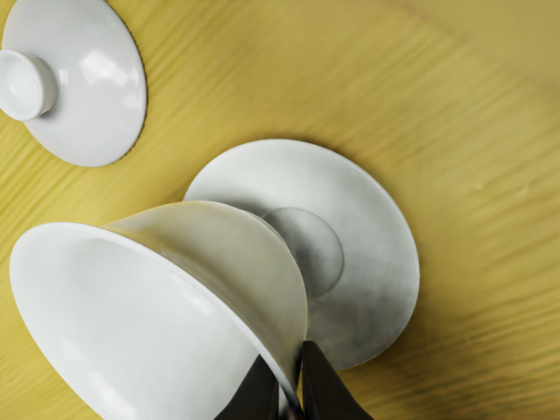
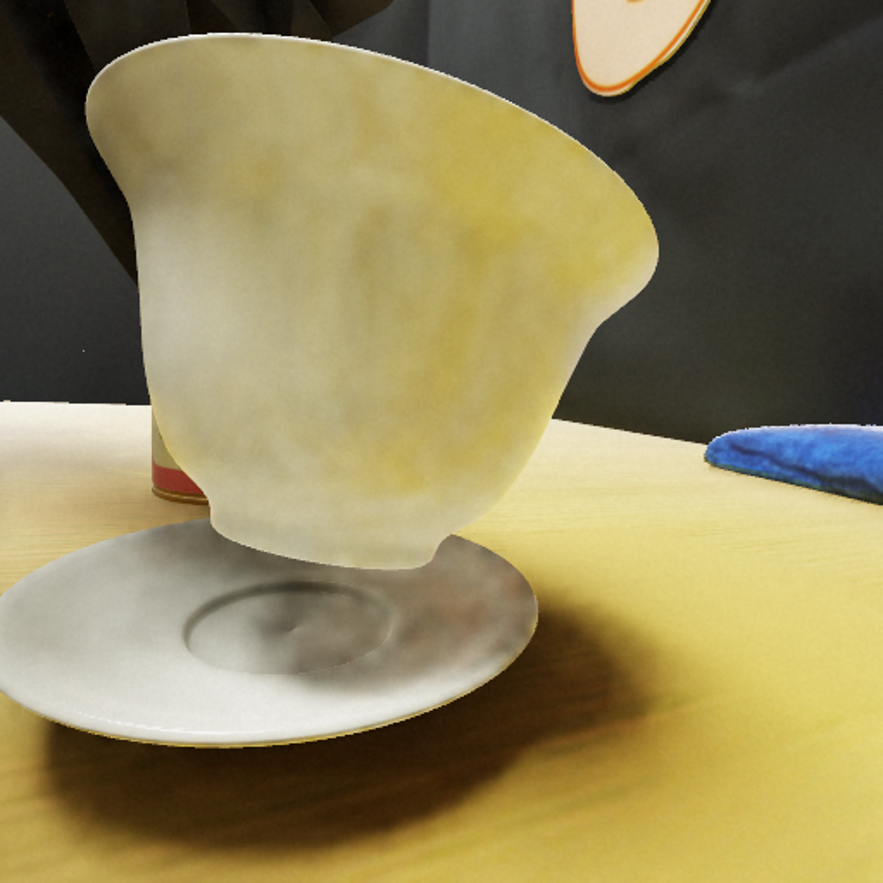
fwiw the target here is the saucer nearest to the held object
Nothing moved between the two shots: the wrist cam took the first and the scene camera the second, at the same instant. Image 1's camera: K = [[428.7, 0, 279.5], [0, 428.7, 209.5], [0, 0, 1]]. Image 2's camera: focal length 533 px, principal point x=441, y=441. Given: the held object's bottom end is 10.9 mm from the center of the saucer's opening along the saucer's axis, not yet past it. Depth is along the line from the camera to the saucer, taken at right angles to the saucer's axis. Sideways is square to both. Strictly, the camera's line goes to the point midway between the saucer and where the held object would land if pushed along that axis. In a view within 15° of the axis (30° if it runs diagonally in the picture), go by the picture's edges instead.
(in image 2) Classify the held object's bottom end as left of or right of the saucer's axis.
Right
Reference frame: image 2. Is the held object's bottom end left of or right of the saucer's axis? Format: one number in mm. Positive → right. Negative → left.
5
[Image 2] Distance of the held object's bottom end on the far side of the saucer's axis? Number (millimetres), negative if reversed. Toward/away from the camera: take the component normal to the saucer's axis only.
-12
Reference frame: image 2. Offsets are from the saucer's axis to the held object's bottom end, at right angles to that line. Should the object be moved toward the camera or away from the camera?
away from the camera
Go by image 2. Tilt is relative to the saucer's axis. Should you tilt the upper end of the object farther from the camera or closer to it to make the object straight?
closer
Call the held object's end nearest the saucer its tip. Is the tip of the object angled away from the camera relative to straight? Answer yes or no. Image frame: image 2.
no
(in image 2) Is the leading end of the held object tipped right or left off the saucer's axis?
Left
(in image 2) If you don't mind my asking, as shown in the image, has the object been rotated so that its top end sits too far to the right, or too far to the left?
Its top end sits 10° too far to the right.
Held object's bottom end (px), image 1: x=245, y=254
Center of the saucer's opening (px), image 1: x=285, y=266
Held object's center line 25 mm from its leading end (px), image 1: x=204, y=302
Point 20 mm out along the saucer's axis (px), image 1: x=263, y=294
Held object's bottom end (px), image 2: x=325, y=539
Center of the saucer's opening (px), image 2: x=296, y=575
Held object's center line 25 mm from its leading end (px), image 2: x=355, y=394
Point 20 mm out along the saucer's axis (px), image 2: x=299, y=472
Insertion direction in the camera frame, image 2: [-0.06, 0.99, 0.12]
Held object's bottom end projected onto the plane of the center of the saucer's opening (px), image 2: x=323, y=601
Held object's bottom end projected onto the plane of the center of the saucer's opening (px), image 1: x=258, y=241
